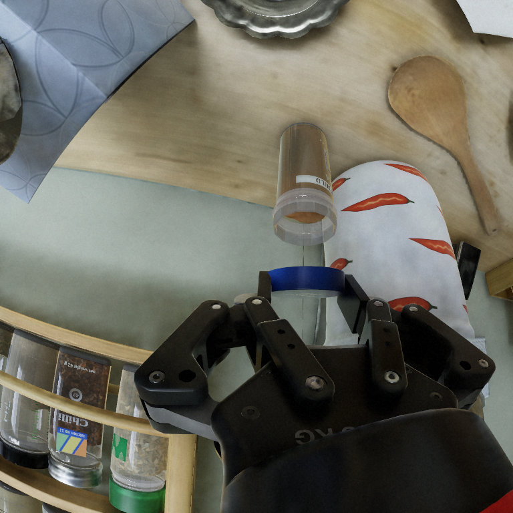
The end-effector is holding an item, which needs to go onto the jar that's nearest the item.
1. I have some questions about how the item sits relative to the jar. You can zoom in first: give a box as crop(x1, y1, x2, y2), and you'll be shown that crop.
crop(240, 180, 370, 310)
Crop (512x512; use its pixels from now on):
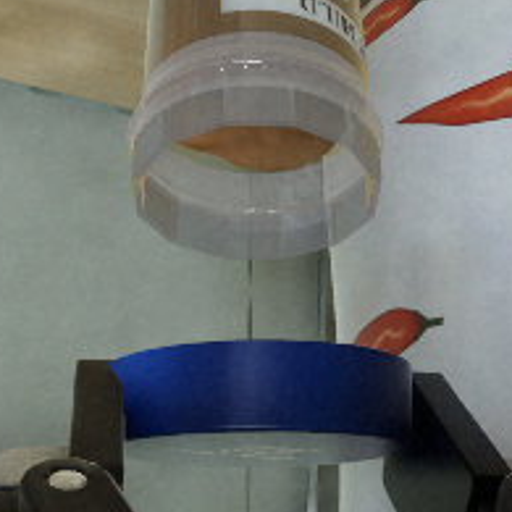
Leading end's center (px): (257, 373)
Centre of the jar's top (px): (256, 197)
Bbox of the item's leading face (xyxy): [102, 338, 411, 398]
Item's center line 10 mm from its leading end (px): (258, 434)
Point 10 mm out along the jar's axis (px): (256, 245)
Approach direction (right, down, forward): [0.09, -0.88, 0.46]
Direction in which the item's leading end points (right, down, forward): [0.03, -0.97, 0.26]
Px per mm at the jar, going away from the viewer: 3.2
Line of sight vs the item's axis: 79°
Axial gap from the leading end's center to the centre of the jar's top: 33 mm
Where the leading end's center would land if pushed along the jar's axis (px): (257, 205)
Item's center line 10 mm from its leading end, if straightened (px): (257, 430)

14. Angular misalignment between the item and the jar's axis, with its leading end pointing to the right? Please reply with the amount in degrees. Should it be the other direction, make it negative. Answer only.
-1

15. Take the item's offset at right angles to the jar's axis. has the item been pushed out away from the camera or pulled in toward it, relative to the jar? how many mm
pushed out away from the camera, 3 mm

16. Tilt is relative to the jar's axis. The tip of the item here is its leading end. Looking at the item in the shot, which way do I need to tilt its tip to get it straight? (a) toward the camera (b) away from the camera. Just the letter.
b

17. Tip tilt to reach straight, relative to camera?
13° away from the camera.
